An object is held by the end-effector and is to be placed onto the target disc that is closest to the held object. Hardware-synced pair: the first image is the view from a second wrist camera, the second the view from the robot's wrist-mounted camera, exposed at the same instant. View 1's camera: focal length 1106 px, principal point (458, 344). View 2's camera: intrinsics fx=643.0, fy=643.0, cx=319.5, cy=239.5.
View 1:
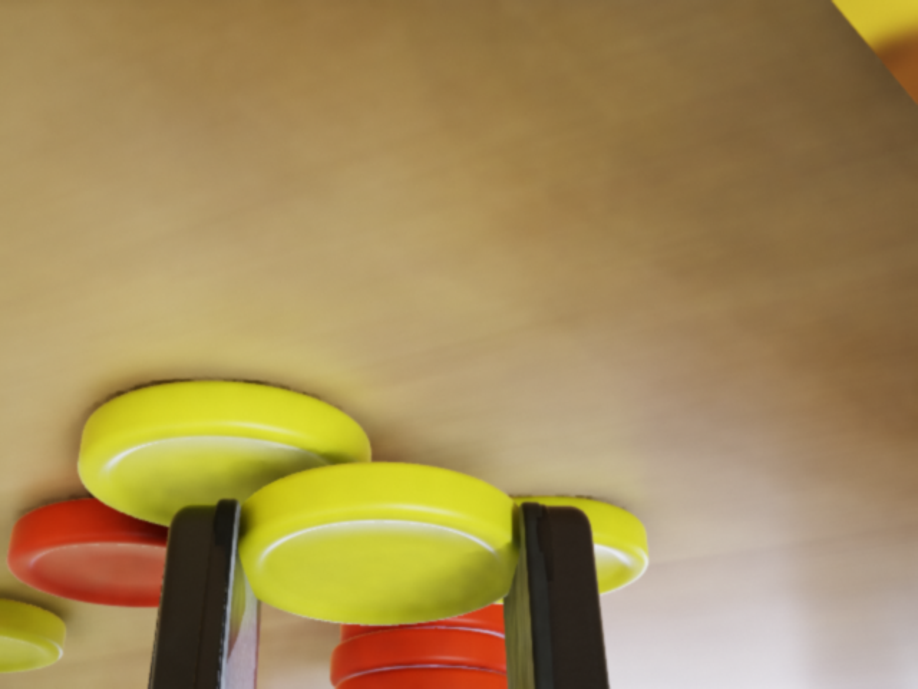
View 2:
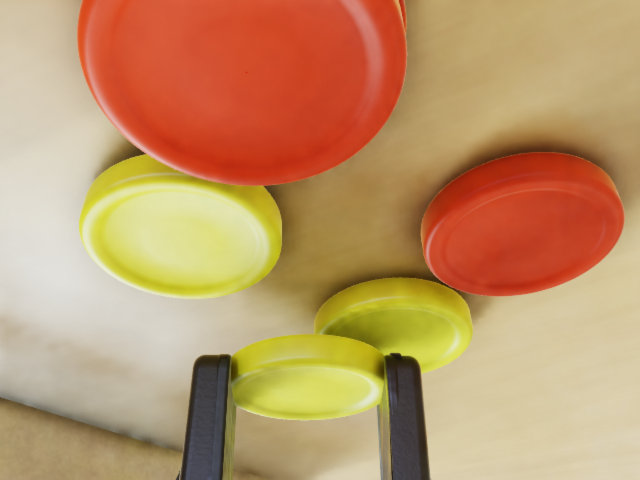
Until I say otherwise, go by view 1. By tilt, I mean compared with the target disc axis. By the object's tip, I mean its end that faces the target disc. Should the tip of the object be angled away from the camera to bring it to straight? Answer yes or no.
no

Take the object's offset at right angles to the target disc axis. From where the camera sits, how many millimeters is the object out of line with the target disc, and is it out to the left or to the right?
17.1 mm, to the right

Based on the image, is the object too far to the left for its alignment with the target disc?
No

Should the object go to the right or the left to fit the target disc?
It should go to the left.
